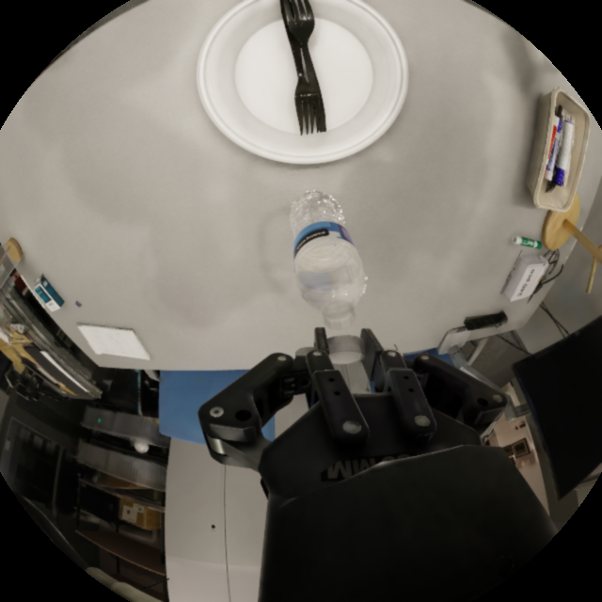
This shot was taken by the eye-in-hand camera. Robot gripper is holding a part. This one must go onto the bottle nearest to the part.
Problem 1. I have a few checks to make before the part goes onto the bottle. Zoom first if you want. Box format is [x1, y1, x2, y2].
[280, 300, 380, 400]
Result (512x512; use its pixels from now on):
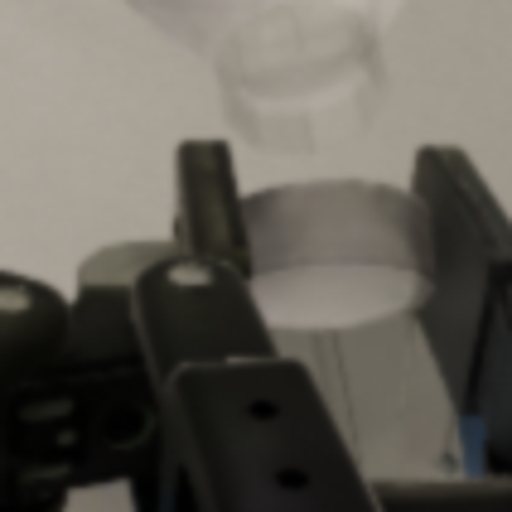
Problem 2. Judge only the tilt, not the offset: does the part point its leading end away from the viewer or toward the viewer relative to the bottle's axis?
Toward
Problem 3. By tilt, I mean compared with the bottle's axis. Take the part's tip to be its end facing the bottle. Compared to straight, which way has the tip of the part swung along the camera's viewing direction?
Toward the camera
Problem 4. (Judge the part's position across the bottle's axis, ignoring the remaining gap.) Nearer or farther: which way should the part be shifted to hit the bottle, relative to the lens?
Nearer
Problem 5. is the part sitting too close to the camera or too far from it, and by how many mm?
too far from the camera, 3.3 mm
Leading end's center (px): (322, 217)
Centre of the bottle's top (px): (308, 106)
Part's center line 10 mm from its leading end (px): (325, 287)
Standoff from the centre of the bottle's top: 17.0 mm
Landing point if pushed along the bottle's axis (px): (302, 121)
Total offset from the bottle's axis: 3.5 mm
